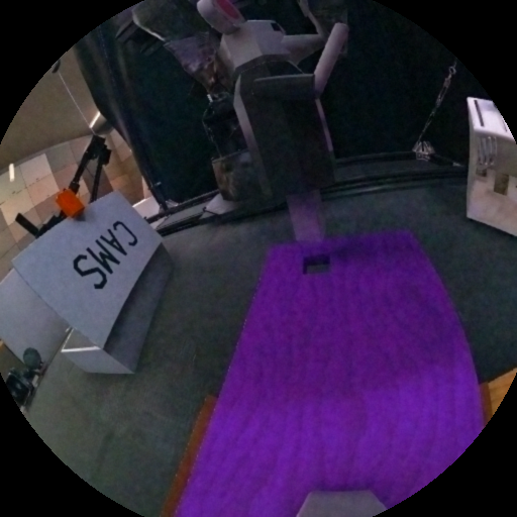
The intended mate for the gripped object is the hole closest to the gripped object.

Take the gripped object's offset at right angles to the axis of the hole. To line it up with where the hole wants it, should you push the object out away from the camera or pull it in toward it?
Pull in

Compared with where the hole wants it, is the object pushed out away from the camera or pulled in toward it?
Pushed out

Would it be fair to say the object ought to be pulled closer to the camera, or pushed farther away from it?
pulled

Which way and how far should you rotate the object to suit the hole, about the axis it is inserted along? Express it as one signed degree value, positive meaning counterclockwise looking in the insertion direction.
+12°

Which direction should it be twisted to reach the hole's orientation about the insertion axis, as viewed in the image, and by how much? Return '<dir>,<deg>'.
counterclockwise,12

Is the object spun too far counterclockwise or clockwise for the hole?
Clockwise

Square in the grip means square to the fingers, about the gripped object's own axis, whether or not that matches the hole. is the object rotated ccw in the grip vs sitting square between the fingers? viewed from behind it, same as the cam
no

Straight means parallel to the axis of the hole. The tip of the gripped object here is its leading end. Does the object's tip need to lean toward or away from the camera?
It needs to lean away from the camera.

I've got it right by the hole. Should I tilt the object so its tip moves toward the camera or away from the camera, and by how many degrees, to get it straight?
Tip away from the camera, 4°
